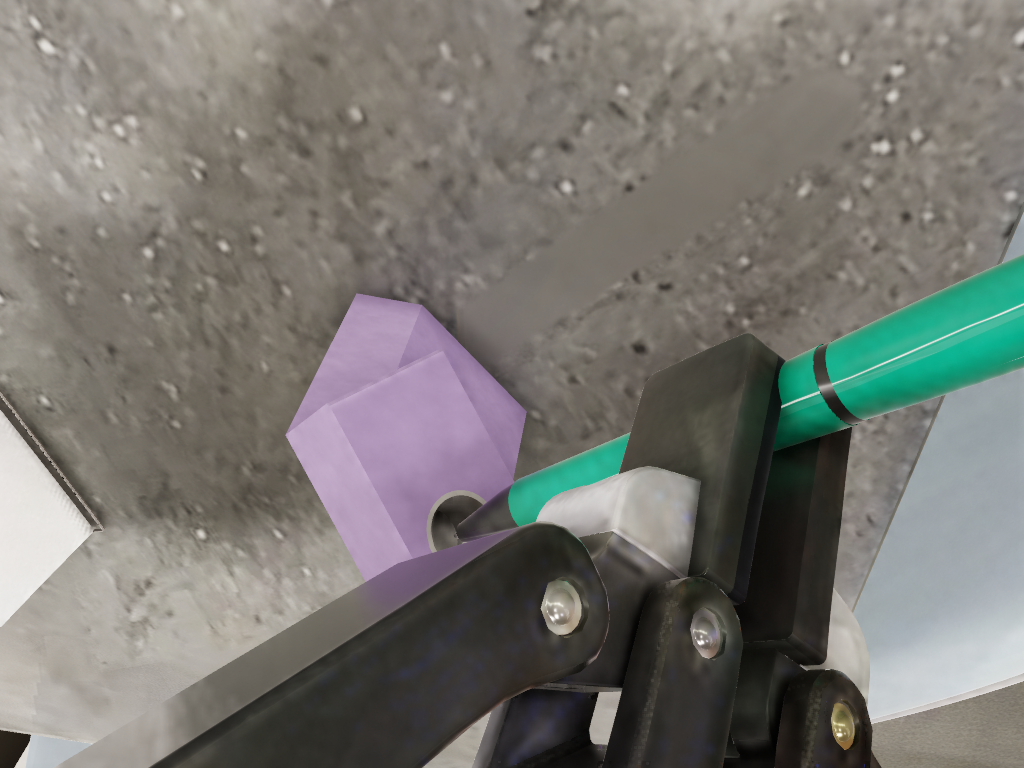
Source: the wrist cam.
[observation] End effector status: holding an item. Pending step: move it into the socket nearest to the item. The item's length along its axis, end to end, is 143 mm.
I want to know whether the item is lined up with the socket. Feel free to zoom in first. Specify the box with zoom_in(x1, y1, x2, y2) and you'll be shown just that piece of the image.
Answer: zoom_in(360, 440, 590, 670)
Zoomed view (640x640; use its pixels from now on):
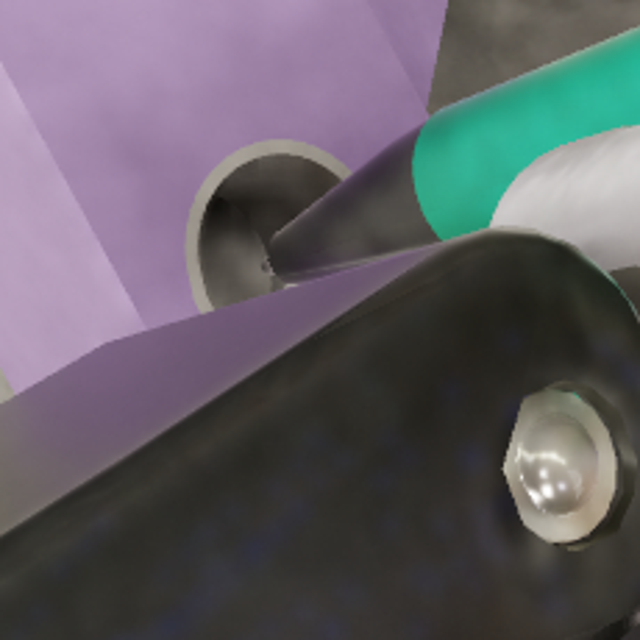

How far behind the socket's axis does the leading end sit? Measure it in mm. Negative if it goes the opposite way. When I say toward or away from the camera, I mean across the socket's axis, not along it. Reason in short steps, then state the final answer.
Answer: Leading end at (266, 266), socket at (286, 254)
Gap along the axis ≈ 1.7 mm
Pushed straight in, it lands at (256, 269)
Its miss has a component of 33.0 px toward the viewer
Scale that way ≈ 12.03 px/mm
Offset = 33.0 / 12.03 = 2.7 mm
So: -2.7

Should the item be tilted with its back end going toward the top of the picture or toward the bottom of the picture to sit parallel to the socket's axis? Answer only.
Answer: down

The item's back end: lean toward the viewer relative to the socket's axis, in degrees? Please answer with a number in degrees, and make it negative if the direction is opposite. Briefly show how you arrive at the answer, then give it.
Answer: If it were straight, the item would be seen about 28° from end-on
It's seen about 38° from end-on
Its back end leans 38 - 28 = 10° away from the viewer, so its leading end points toward the viewer
So: -10

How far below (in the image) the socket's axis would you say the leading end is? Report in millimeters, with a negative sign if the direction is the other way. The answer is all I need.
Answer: 0.5

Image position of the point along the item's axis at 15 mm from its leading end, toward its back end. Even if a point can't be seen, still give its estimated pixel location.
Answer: (391, 217)

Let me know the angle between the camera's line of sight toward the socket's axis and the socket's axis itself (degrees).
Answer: 28°

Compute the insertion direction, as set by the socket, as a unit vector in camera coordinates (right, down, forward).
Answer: [-0.50, 0.27, 0.82]

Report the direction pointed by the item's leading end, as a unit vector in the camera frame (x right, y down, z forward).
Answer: [-0.62, 0.35, 0.70]

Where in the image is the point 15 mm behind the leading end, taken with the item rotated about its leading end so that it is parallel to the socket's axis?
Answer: (365, 239)
